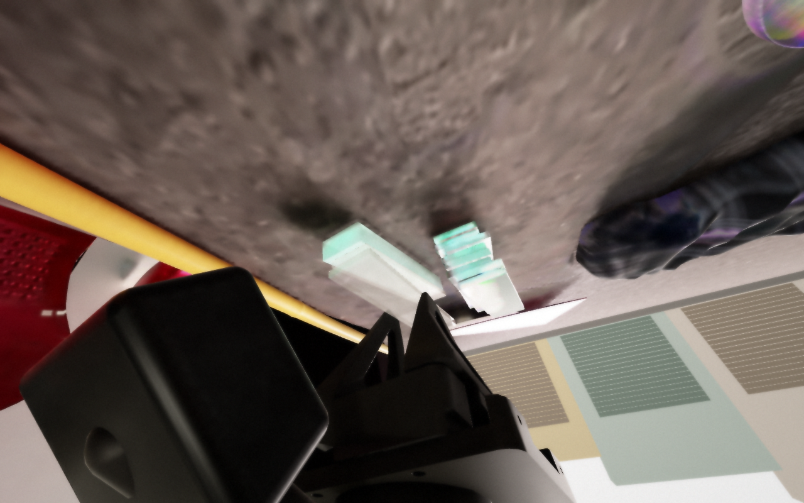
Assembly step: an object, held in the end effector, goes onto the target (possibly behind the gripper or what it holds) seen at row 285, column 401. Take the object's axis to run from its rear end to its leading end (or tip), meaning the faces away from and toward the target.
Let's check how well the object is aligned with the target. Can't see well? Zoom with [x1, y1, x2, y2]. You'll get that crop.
[290, 140, 520, 370]
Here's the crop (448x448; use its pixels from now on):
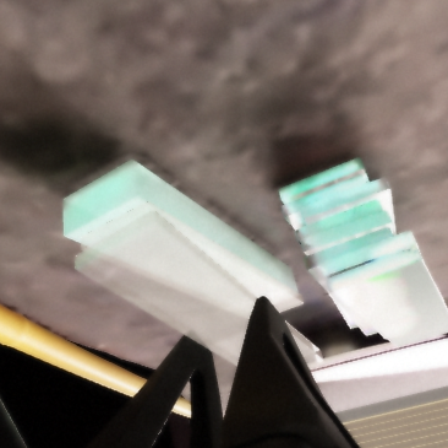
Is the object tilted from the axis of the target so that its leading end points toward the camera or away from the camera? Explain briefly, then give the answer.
Leading end at (222, 312)
10 mm back along its center line: (227, 337)
If it were straight, that would be at (227, 339)
The difference has a component of 1.7 px toward the camera
At about 0.82 px/mm, that's 1.7 / 0.82 = 2.1 mm
Its rear end leans asin(2.1 / 10) = 12° that way, so its leading end points away from the camera
=> away
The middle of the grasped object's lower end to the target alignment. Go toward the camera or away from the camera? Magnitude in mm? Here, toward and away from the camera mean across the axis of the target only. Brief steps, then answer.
Leading end at (222, 312), target at (216, 282)
Gap along the axis ≈ 15.5 mm
Pushed straight on, it lands at (215, 273)
Its miss has a component of 9.1 px toward the camera
Scale that way ≈ 1.03 px/mm
Offset = 9.1 / 1.03 = 8.8 mm
=> away, 8.8 mm
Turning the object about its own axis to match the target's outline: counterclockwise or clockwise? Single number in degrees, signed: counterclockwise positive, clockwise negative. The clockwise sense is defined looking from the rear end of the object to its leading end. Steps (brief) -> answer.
Across its leading end, its midline runs from (190, 328) to (257, 296)
Matched to the target, that would run from (190, 328) to (256, 295)
So it's rolled about 1° clockwise
=> 1
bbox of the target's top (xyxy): [78, 213, 305, 322]
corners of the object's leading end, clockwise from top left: (74, 255), (153, 208), (320, 350), (263, 373)
